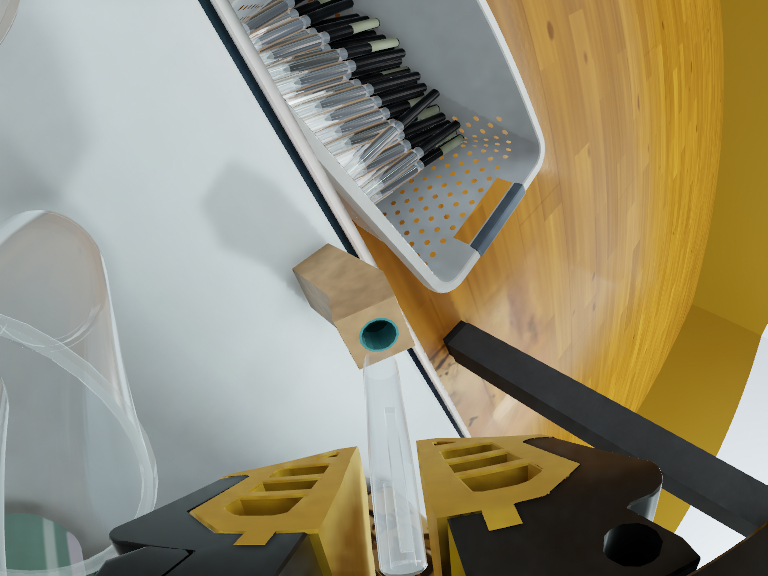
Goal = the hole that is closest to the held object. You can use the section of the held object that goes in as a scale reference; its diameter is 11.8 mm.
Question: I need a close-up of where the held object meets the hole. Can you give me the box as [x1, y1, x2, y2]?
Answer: [270, 290, 460, 480]
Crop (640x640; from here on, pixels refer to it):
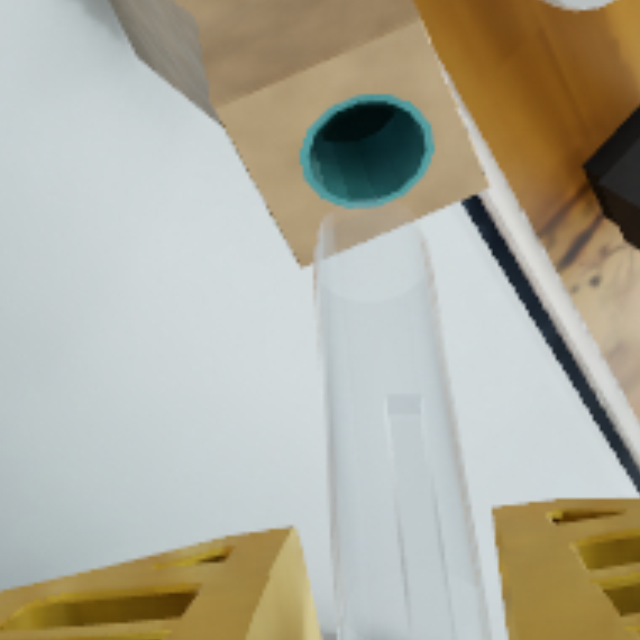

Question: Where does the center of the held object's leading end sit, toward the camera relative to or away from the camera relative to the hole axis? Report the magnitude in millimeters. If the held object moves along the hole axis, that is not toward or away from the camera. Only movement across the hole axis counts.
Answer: 3.4 mm away

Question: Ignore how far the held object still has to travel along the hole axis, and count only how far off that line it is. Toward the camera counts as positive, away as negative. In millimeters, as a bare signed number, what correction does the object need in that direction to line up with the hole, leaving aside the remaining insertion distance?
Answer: 3.4

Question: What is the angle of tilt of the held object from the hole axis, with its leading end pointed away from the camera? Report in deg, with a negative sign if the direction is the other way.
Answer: 0

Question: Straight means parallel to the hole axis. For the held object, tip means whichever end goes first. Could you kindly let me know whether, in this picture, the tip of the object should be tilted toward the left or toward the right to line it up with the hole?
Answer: The tip should be tilted toward the left.

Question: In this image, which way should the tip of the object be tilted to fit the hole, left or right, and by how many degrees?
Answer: Left, 8 degrees

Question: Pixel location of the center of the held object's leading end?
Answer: (369, 239)

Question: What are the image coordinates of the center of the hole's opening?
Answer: (367, 152)

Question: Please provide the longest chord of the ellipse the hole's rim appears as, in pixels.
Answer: 121

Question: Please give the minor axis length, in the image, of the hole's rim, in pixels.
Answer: 96

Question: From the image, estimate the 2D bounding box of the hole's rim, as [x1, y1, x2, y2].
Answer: [309, 101, 425, 201]

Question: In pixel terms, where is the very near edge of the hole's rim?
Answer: (351, 104)

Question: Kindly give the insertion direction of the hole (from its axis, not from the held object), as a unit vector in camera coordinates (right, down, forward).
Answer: [-0.20, -0.44, 0.87]

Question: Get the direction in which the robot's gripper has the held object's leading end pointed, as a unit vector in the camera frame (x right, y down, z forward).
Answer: [-0.08, -0.48, 0.87]

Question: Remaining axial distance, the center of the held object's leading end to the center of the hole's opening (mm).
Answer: 9.7 mm

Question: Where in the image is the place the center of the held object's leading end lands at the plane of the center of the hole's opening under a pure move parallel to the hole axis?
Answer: (352, 185)
